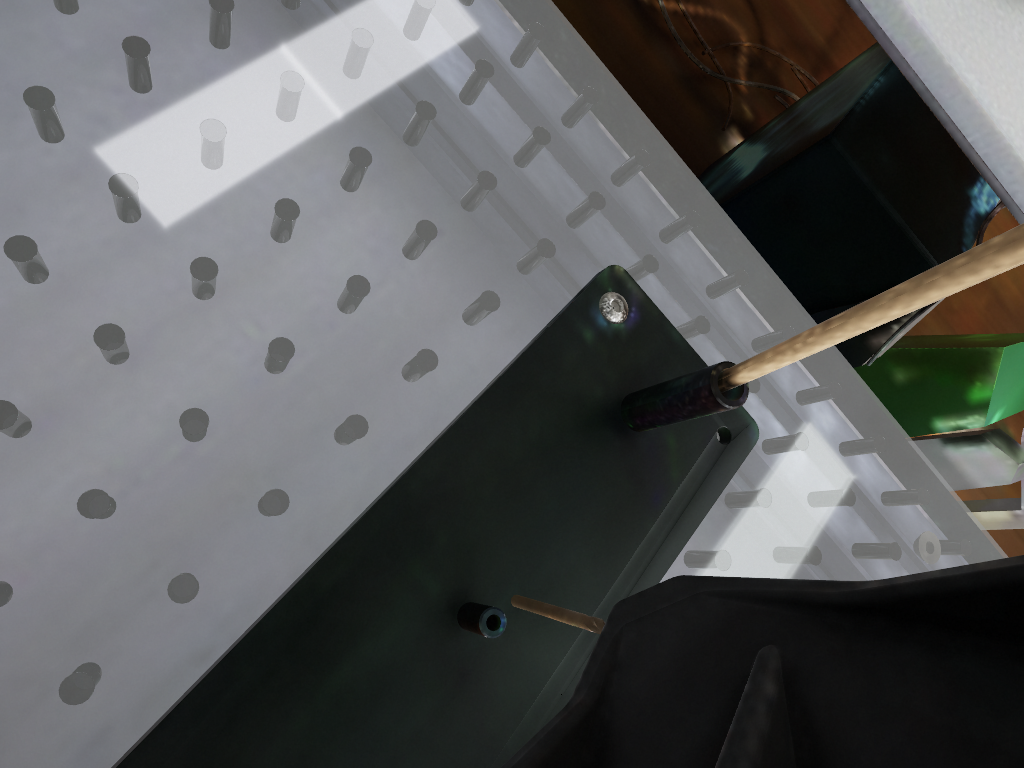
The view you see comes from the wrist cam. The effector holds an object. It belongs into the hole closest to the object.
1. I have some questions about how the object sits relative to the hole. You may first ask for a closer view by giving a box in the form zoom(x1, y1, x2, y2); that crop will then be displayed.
zoom(480, 510, 620, 650)
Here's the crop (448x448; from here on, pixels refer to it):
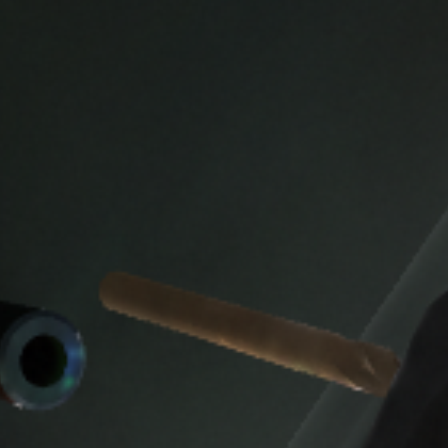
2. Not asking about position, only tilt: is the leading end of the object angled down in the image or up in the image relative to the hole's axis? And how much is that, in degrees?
Up, 3°
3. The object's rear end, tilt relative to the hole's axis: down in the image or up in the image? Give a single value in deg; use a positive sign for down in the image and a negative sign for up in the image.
3
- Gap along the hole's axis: 15.7 mm
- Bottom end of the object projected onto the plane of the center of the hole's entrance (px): (20, 272)
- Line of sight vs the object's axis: 25°
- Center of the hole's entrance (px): (43, 361)
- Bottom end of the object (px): (114, 289)
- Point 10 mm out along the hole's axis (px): (102, 377)
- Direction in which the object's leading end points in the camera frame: [-0.40, 0.15, 0.90]
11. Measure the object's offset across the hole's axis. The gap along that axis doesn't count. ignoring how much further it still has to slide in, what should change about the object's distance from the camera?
make it farther
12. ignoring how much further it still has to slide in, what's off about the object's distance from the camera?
it's too close
